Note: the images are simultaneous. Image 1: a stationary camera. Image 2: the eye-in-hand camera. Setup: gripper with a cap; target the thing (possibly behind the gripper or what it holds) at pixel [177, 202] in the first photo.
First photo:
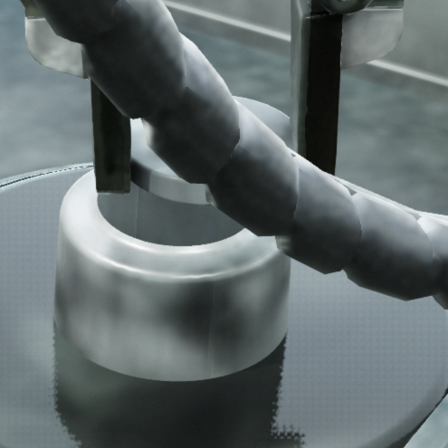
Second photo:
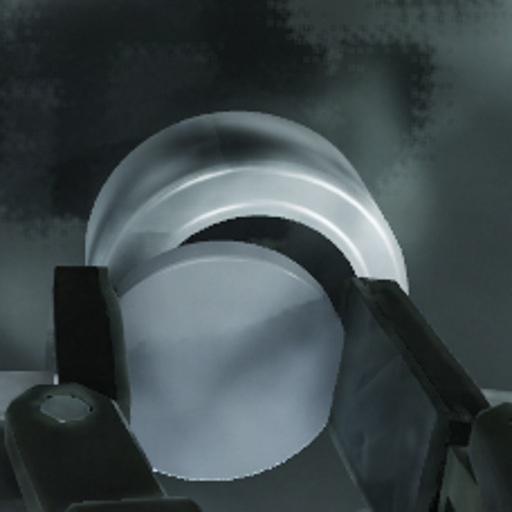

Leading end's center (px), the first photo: (210, 162)
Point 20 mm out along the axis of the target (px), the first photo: (182, 112)
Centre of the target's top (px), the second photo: (251, 317)
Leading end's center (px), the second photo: (211, 353)
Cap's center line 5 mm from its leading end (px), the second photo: (217, 372)
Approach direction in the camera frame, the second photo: [0.06, -0.38, 0.92]
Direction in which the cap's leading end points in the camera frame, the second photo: [0.02, -0.42, 0.91]
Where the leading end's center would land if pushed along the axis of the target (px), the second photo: (205, 329)
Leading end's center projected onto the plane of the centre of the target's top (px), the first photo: (208, 196)
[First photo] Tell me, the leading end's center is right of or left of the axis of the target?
Right
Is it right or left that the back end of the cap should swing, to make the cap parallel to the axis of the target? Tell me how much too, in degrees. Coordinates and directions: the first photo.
Right, 2.9°
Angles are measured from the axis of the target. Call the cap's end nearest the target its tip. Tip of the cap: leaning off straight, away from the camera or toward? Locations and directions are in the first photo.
Toward
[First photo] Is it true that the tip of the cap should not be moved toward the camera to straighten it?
Yes
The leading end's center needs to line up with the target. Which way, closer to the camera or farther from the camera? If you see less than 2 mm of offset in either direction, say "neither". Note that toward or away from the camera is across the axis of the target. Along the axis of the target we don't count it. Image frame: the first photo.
Closer
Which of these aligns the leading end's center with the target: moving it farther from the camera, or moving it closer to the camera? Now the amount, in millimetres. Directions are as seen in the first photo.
Closer, 2.8 mm
